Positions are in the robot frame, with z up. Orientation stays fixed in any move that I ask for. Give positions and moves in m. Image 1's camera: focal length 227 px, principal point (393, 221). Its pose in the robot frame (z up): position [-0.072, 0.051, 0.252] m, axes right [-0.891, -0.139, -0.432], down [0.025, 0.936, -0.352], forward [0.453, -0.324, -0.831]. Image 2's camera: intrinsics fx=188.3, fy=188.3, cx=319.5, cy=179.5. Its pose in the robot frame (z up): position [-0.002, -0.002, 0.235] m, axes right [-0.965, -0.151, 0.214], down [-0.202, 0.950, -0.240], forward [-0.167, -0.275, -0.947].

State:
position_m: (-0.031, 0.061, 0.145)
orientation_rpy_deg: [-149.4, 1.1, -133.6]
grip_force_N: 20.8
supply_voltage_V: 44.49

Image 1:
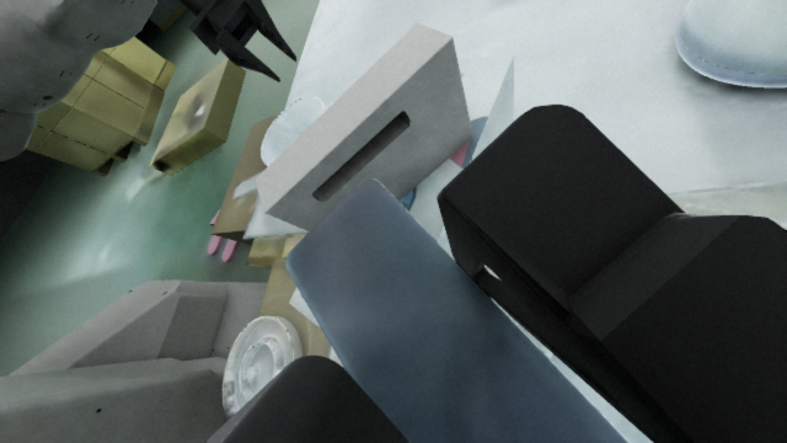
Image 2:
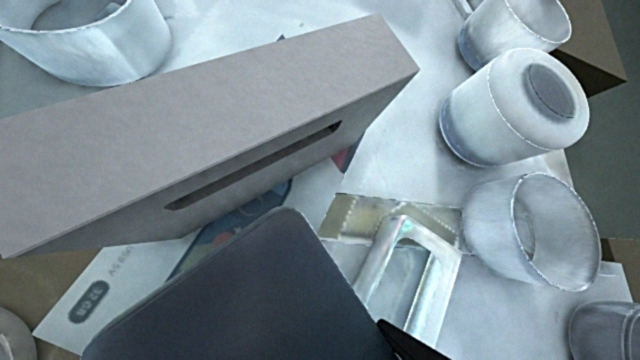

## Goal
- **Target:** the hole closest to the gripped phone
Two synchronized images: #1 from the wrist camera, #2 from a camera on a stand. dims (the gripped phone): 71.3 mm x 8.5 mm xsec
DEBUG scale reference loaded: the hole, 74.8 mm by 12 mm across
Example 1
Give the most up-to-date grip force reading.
20.8 N
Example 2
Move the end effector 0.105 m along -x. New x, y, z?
(-0.136, 0.061, 0.145)
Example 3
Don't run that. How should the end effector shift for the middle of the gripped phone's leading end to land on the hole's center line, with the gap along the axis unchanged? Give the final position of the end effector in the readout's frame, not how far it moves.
(-0.057, 0.038, 0.142)
